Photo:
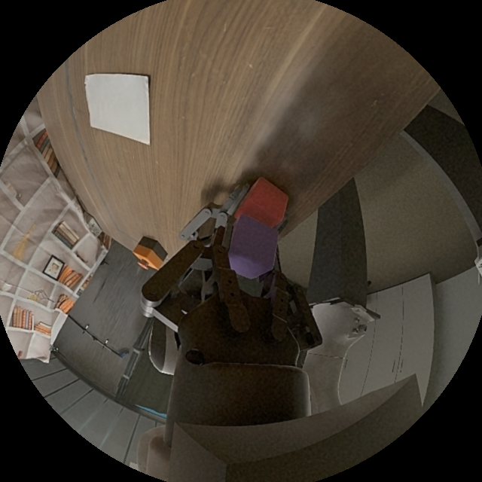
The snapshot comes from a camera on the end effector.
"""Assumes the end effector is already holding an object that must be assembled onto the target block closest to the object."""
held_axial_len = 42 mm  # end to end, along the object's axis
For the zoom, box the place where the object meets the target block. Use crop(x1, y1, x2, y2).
crop(180, 170, 310, 300)
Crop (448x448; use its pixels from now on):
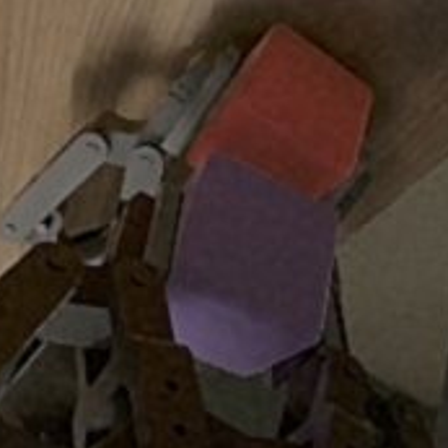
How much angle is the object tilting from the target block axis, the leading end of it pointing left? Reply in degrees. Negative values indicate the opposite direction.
6
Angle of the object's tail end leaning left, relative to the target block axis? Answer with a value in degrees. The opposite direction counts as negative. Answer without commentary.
-6
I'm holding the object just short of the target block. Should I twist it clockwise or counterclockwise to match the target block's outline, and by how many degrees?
Clockwise, 3 degrees.
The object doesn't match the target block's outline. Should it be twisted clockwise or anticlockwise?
clockwise
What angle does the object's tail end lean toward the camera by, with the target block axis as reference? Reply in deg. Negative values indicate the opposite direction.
0
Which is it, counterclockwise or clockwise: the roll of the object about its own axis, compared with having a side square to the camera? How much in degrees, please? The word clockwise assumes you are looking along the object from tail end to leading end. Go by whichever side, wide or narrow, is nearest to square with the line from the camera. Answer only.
clockwise, 19 deg
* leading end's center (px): [247, 210]
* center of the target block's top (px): [263, 169]
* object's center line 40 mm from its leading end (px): [216, 332]
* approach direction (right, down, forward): [0.34, -0.78, 0.52]
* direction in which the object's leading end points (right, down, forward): [0.24, -0.82, 0.51]
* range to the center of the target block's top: 18.8 cm
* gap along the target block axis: 17 mm
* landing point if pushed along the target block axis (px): [264, 169]
